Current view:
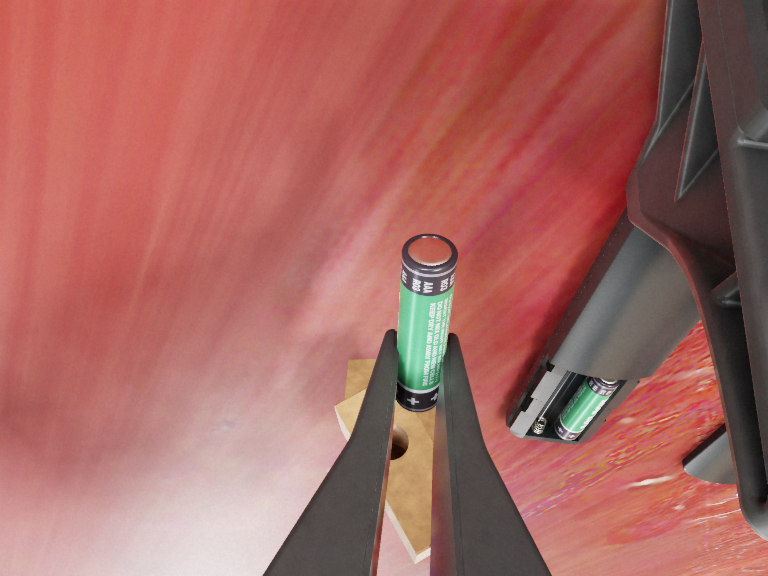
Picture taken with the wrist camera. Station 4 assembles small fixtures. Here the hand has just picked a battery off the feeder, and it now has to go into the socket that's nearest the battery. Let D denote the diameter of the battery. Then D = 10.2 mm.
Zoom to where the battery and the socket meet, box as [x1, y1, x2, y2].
[290, 260, 560, 530]
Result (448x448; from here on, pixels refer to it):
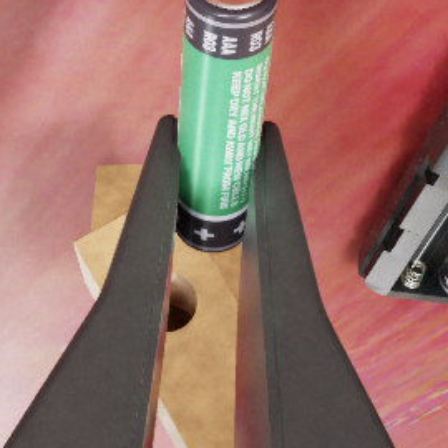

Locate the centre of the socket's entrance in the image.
(166, 301)

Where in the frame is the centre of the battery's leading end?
(210, 229)

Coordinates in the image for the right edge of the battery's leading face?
(247, 229)

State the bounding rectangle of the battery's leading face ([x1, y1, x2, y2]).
[174, 199, 247, 259]

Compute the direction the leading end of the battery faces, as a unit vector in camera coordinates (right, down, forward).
[-0.02, 0.71, 0.70]

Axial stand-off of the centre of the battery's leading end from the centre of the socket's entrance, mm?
Can't tell exactly when looking along the axis: roughly 51 to 74 mm. A side view would settle it.

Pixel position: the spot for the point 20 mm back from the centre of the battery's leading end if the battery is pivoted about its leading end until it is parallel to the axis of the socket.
(214, 180)

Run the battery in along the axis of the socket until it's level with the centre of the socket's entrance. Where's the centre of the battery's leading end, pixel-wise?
(203, 322)

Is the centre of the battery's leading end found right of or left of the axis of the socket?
right

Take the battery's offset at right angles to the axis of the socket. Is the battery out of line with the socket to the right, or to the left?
right

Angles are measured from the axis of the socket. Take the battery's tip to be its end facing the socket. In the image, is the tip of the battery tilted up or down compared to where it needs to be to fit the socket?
down

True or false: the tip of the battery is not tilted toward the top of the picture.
True

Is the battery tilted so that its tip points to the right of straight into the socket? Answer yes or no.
no

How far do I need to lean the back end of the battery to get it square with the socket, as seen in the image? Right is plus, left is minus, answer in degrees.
-2°

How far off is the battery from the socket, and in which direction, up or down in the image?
4 mm down

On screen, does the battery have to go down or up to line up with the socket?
Up

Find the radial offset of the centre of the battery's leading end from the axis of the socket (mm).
8 mm
